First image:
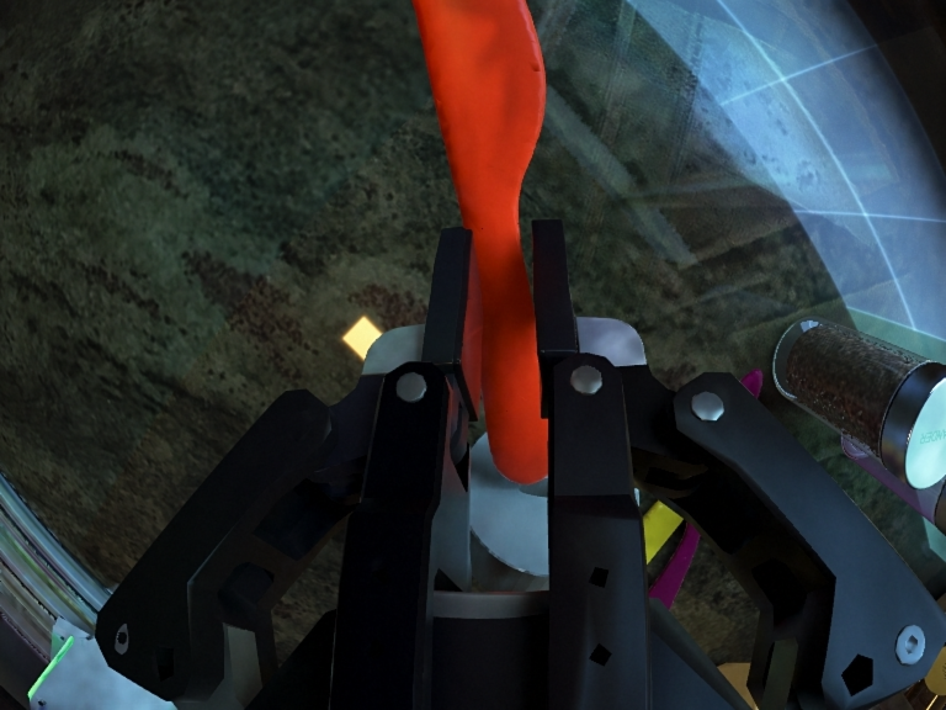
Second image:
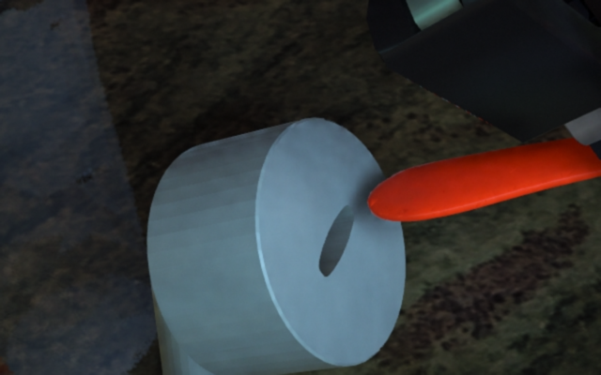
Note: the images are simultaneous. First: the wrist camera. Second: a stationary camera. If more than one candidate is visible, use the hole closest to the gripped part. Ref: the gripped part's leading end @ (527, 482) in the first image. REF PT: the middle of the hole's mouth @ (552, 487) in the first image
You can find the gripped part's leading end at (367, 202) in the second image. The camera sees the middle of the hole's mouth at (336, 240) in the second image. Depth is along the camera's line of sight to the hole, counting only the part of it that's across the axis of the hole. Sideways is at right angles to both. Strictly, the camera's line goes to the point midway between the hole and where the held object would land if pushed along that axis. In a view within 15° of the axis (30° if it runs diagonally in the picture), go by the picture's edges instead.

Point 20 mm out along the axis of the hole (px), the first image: (566, 457)
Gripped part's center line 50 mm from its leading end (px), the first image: (511, 358)
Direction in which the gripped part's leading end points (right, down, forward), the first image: [0.15, 0.80, 0.58]
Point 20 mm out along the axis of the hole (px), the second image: (403, 228)
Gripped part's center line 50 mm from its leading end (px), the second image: (563, 162)
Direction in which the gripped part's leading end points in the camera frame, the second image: [-0.93, 0.19, 0.32]
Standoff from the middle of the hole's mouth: 7.2 mm
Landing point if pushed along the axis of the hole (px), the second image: (344, 206)
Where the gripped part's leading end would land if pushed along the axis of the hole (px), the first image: (523, 492)
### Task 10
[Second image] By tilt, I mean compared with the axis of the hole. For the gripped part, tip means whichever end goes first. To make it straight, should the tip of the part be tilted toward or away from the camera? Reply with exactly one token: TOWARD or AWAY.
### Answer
AWAY
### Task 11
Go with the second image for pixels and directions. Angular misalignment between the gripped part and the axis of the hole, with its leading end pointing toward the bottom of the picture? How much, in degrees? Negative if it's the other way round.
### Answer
0
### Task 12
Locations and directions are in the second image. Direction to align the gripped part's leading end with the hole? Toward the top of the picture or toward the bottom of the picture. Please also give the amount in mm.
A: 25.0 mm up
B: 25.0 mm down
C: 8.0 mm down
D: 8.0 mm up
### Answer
C
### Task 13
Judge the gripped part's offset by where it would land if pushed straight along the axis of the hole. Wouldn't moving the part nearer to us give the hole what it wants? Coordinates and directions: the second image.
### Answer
Yes
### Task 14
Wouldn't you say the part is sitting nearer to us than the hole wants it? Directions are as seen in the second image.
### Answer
No
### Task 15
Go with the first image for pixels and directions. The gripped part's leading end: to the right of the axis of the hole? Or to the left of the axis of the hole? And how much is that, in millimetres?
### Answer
Left, 8.1 mm
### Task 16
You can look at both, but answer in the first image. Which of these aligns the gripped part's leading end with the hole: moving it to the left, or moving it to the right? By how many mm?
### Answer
Right, 8.1 mm
